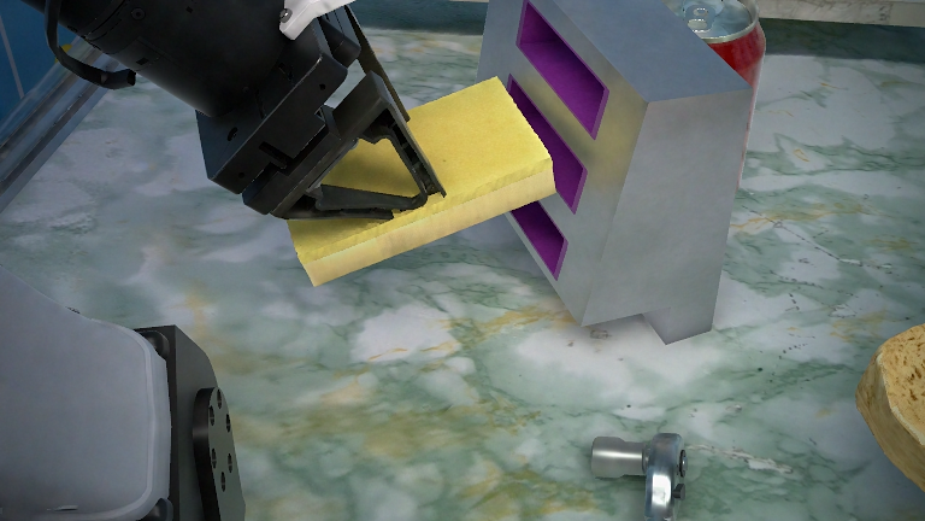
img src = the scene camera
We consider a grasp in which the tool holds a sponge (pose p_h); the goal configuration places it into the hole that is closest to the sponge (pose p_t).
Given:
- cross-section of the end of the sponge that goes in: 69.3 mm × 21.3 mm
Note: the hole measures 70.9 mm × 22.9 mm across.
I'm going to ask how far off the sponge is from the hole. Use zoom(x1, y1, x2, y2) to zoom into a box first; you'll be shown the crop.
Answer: zoom(220, 0, 660, 440)
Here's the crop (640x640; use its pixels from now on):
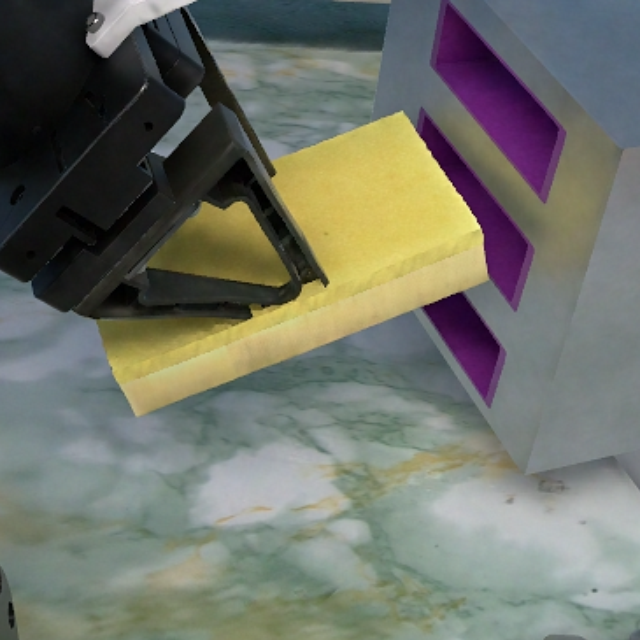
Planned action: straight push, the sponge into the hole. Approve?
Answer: Not yet. Tilt the sponge's rear end 12.7° toward the top of the picture and 16.2° toward the viewer, pivoting on its leading end. Roll it 3.7° clockwise, as seen from its rear end. Shift the sponge 5 mm toward the bottom of the picture and 2 mm toward the viewer. Then guide it straight in.
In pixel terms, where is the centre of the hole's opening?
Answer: [467, 205]
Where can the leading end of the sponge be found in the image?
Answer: [446, 191]
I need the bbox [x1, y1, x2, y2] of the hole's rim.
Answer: [413, 112, 528, 304]
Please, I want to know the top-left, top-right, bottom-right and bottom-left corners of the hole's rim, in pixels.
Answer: [425, 112], [528, 243], [512, 304], [413, 172]
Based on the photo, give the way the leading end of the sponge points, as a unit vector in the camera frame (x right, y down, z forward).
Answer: [0.93, -0.36, 0.08]
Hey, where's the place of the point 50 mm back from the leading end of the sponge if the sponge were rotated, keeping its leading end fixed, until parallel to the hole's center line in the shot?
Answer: [297, 211]
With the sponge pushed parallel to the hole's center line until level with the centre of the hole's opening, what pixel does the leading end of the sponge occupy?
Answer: [462, 189]
